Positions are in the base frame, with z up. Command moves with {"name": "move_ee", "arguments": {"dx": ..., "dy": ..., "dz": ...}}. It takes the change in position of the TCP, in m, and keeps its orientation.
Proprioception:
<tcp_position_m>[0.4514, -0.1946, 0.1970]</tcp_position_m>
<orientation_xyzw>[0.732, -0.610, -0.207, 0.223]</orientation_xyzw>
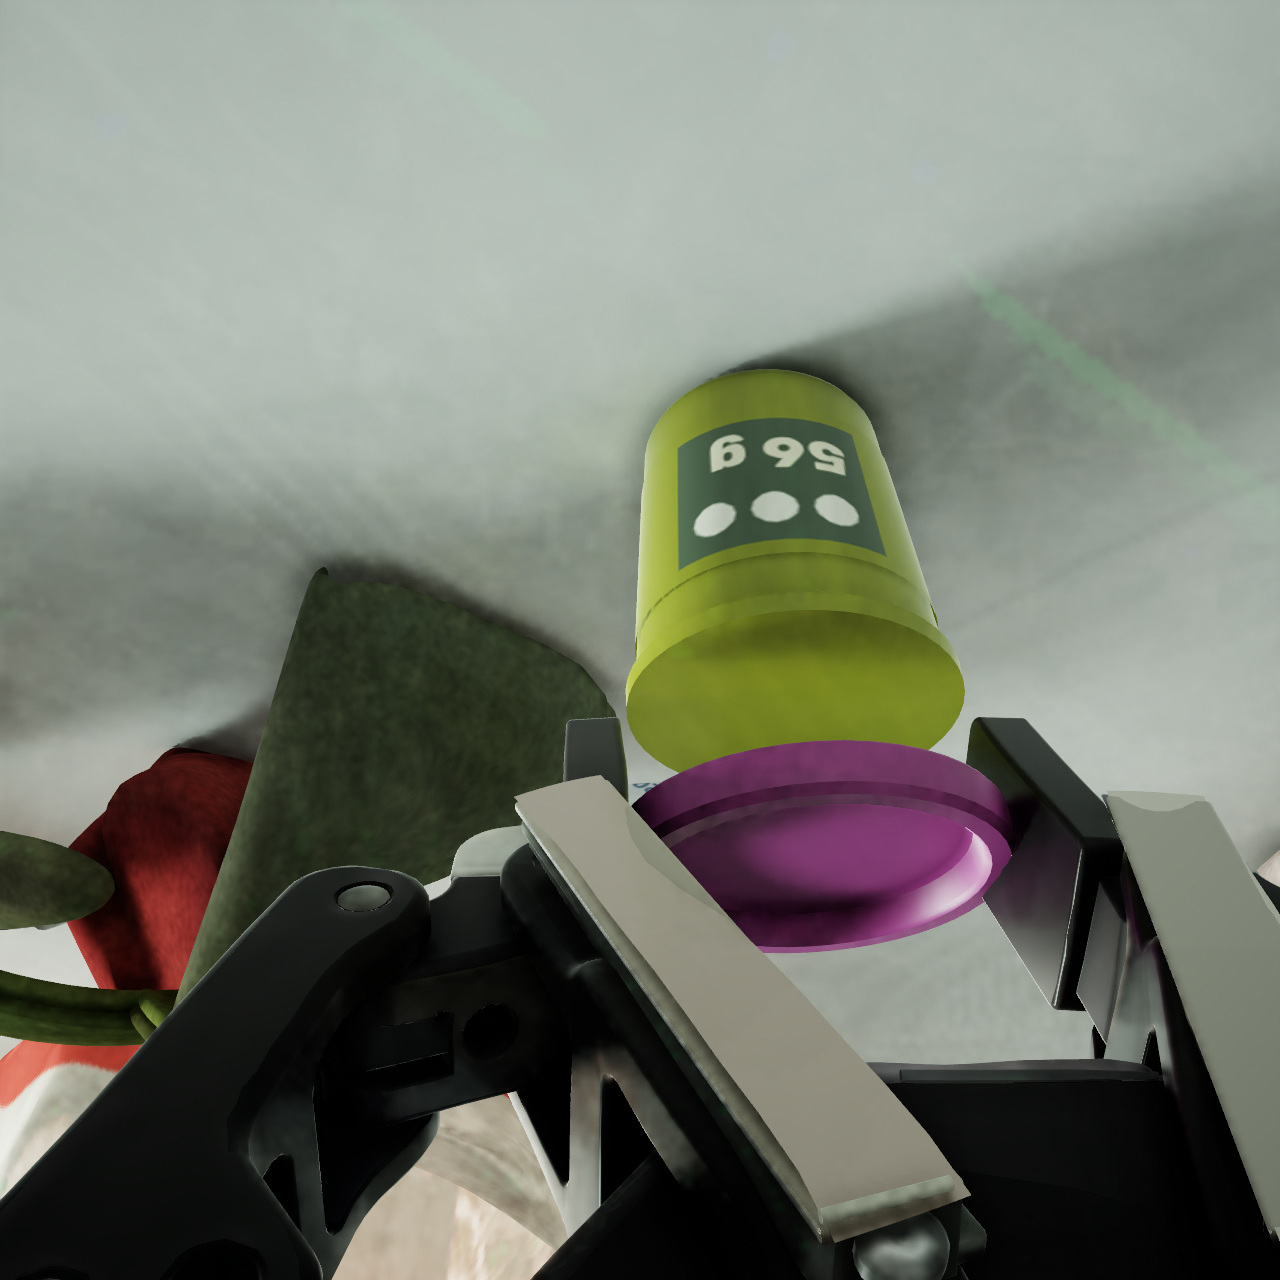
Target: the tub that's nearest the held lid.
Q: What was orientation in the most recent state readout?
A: [0.732, -0.610, -0.207, 0.223]
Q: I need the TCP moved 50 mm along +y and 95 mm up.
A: {"name": "move_ee", "arguments": {"dx": 0.0000, "dy": 0.0500, "dz": 0.0950}}
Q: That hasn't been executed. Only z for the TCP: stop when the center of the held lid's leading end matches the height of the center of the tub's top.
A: {"name": "move_ee", "arguments": {"dx": 0.0000, "dy": 0.0000, "dz": -0.0204}}
